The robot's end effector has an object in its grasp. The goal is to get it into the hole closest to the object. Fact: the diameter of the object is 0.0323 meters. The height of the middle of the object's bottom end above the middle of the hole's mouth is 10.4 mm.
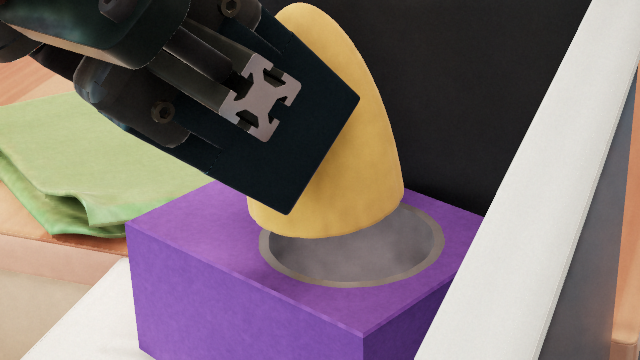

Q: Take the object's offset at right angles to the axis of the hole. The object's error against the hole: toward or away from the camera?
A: Toward
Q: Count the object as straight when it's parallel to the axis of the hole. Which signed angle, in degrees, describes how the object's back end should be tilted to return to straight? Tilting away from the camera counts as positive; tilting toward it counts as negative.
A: +3°
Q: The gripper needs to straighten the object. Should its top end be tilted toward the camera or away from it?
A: away
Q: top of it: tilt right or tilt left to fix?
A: right
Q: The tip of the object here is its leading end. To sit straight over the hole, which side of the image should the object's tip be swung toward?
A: Left
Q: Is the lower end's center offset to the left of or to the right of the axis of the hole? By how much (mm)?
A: Left, 5.1 mm
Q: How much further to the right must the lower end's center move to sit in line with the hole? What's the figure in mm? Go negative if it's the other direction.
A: +5.1
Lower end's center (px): (326, 198)
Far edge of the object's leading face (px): (325, 160)
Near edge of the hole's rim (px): (353, 282)
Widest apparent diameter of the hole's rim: 165 px
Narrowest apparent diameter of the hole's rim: 82 px
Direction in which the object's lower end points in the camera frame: [0.12, 0.87, 0.49]
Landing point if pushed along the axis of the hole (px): (327, 241)
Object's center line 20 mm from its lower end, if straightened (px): (323, 109)
